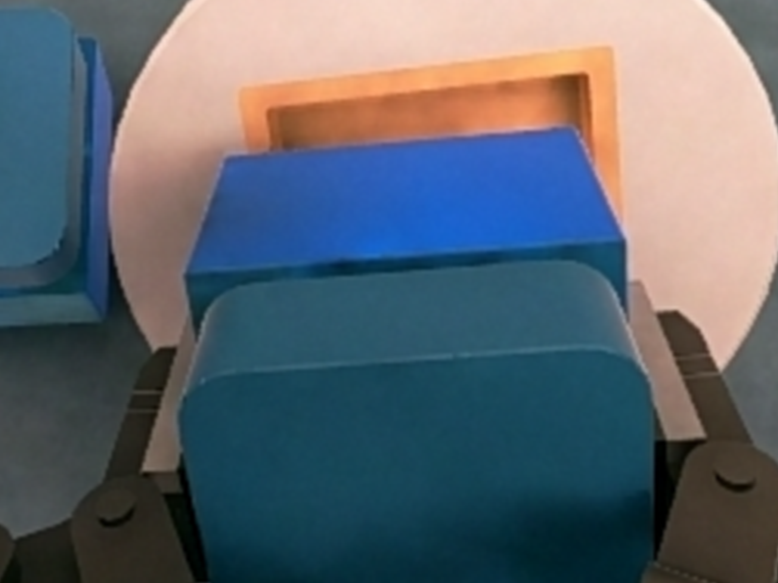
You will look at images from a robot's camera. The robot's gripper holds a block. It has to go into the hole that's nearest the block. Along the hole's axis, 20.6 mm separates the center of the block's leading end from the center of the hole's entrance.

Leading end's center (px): (413, 293)
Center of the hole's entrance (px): (441, 233)
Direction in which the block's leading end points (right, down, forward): [0.03, -0.35, 0.94]
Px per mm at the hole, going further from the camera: 4.3
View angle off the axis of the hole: 30 deg
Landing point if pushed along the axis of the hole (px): (411, 237)
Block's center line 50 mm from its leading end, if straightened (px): (421, 496)

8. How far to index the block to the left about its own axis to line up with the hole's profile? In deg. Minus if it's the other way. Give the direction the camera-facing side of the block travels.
1

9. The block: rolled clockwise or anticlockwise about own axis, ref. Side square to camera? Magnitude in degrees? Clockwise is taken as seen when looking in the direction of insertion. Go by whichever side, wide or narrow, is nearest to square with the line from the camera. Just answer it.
Anticlockwise, 3 deg
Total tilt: 1 deg
